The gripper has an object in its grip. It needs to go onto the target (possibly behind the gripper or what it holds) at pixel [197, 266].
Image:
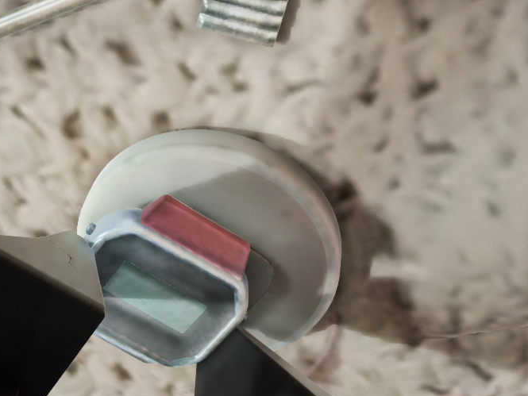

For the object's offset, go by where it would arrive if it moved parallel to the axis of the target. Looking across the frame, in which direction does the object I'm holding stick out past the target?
To the left.
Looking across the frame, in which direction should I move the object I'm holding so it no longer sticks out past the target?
To the right.
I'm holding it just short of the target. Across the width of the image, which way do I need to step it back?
To the right.
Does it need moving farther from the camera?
Yes.
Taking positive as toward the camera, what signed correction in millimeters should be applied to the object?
-0.9 mm
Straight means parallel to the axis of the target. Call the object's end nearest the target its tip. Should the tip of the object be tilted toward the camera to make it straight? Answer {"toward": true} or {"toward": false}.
{"toward": true}
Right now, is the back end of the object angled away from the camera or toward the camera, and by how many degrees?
Toward the camera, 2.0 degrees
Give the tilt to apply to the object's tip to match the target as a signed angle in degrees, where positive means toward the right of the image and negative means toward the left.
+6.6°
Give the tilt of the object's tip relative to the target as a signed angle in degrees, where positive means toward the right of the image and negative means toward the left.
-6.6°
